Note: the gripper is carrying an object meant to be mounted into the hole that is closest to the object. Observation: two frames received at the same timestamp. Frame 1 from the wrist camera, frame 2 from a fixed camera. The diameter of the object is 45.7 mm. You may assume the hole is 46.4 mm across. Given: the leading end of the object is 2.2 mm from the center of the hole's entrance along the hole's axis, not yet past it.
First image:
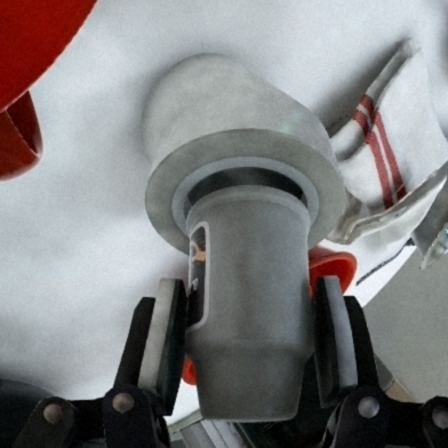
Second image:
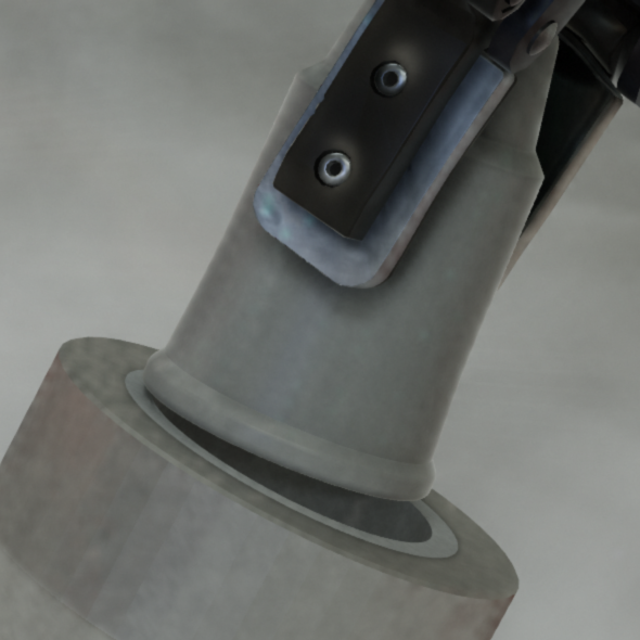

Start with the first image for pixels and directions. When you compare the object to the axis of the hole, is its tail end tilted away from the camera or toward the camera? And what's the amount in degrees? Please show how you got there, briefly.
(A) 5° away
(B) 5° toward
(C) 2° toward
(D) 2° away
Leading end at (248,222)
50 mm back along its center line: (250,355)
If it were straight, that would be at (251,351)
The difference has a component of 4.5 px away from the camera
At about 1.04 px/mm, that's 4.5 / 1.04 = 4.3 mm
Its tail end leans asin(4.3 / 50) = 5° that way, so its leading end points toward the camera
Answer: A
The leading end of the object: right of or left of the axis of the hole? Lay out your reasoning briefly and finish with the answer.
Leading end at (248,222), hole at (245,213)
Gap along the axis ≈ 2.2 mm
Pushed straight in, it lands at (248,217)
Its miss has a component of 2.1 px right
Scale that way ≈ 2.67 px/mm
Offset = 2.1 / 2.67 = 0.8 mm
Answer: right
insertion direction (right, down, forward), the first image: [0.04, -0.67, 0.74]
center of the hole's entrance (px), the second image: (292,462)
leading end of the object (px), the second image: (283,440)
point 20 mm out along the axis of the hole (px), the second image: (355,343)
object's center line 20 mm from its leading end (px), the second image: (336,315)
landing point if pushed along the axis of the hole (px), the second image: (276,453)
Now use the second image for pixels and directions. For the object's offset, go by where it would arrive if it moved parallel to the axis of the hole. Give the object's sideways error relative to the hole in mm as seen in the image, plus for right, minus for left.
-2.7 mm
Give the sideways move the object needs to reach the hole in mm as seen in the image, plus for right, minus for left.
+2.7 mm
